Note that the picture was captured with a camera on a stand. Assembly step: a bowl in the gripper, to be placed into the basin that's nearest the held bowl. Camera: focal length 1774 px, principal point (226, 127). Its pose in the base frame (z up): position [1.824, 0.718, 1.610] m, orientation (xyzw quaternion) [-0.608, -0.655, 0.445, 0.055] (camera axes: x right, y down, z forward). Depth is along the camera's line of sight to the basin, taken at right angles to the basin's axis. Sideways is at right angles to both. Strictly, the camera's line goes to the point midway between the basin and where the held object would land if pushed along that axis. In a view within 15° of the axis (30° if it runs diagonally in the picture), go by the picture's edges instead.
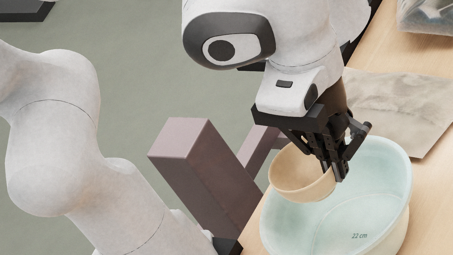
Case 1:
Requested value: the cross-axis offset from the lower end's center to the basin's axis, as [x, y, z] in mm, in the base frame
[4.4, 13.0, 0.0]
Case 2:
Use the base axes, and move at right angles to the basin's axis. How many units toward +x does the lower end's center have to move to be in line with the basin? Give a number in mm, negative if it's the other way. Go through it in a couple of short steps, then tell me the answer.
Move to the right ≈ 7.5 mm, along [-0.62, 0.79, 0.00]
Move away from the viewer ≈ -11.6 mm, along [-0.79, -0.62, 0.00]
x: 7.5 × -0.62 + -11.6 × -0.79 = 4.5 mm
Answer: 4.5
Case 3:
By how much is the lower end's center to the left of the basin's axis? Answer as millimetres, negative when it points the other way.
7.5
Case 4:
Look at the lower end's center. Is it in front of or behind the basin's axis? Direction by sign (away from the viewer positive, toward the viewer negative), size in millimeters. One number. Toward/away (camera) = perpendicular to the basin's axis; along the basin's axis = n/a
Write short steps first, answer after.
Lower end at (319, 188), basin at (334, 198)
Gap along the axis ≈ 18.7 mm
Pushed straight in, it lands at (326, 197)
Its miss has a component of 5.7 px away from the viewer
Scale that way ≈ 0.49 px/mm
Offset = 5.7 / 0.49 = 11.6 mm
Answer: 11.6
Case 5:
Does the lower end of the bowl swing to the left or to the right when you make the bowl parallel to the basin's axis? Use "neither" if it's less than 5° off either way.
neither
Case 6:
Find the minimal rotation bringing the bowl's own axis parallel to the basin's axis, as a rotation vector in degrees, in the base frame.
[-1, 1, 0]
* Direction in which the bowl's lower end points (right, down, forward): [0.47, 0.66, 0.59]
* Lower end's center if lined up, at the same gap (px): (327, 189)
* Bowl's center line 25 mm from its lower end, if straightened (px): (311, 176)
